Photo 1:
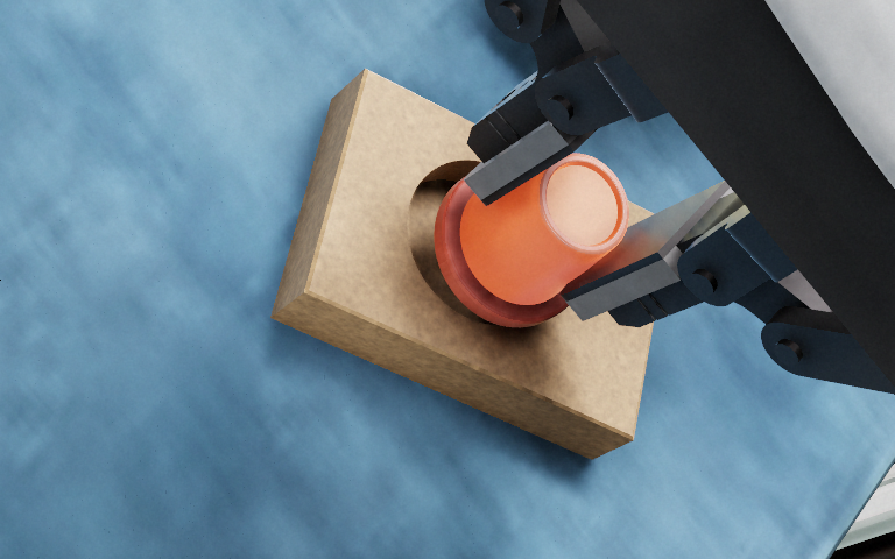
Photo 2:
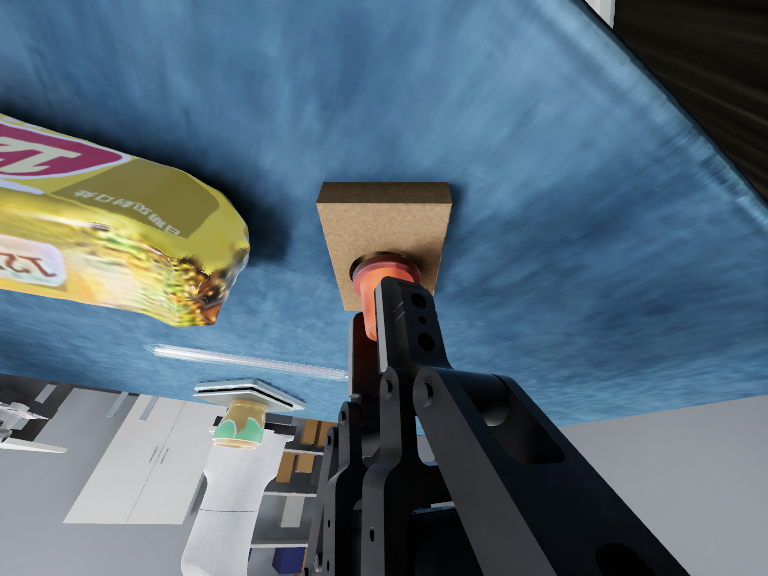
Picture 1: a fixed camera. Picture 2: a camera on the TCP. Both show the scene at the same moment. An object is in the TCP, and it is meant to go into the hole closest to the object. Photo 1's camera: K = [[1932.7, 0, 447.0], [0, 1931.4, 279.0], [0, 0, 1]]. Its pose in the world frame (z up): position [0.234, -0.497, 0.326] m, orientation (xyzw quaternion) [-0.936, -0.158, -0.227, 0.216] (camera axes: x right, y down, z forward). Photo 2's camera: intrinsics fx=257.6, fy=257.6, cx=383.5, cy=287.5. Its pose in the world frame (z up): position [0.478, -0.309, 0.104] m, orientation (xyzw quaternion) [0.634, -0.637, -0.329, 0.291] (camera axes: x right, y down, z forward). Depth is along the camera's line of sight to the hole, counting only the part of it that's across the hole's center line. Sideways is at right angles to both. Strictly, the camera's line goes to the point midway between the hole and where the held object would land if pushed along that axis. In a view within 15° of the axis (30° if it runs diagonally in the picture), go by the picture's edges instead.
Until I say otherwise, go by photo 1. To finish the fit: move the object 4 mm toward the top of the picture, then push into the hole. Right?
No. Swing the object's rear end 2 degrees toward the top of the picture and 5 degrees to the far side, pivoting on its leading end. Then make that move, and slide it straight in.
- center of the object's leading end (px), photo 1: (506,248)
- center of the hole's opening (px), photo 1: (484,241)
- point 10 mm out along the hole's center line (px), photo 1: (510,224)
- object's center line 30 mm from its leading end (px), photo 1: (583,204)
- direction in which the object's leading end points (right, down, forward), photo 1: [-0.46, 0.26, 0.85]
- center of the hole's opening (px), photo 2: (383,276)
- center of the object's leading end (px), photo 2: (386,277)
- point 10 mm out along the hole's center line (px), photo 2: (382,291)
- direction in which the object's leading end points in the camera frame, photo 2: [-0.04, -0.80, 0.60]
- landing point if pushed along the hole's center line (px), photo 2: (386,272)
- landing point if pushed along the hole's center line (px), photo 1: (496,254)

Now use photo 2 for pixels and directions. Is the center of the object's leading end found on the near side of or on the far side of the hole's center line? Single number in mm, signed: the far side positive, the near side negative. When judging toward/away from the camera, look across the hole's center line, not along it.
-3

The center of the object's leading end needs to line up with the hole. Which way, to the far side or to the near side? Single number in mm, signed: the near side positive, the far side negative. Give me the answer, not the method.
-3
